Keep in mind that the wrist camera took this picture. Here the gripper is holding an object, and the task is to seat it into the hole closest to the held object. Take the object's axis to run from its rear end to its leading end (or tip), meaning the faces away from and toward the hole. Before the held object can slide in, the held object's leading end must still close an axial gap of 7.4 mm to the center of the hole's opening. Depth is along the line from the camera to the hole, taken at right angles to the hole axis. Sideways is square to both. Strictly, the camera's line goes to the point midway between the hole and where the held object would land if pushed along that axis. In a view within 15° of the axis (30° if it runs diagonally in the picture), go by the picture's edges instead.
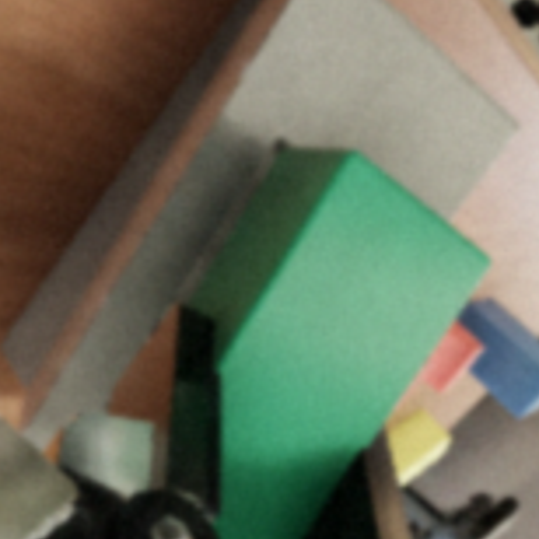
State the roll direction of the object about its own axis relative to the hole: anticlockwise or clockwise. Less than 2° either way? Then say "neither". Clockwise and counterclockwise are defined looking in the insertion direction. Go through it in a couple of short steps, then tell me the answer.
Across its leading end, its midline runs from (170, 471) to (346, 191)
Matched to the hole, that would run from (170, 471) to (346, 191)
So it's rolled about 0°
Answer: neither
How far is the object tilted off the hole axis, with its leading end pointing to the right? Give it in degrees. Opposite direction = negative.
-7
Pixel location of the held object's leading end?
(255, 336)
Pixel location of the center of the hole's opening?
(249, 323)
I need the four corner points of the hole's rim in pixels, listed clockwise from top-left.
(279, 133), (405, 229), (225, 474), (99, 413)
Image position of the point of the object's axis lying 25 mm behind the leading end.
(302, 381)
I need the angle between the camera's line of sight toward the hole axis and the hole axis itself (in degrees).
23°
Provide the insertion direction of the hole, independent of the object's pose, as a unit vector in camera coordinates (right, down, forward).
[-0.19, -0.45, 0.87]
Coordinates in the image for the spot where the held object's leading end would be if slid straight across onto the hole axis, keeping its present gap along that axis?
(256, 337)
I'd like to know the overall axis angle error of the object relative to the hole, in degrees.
8°
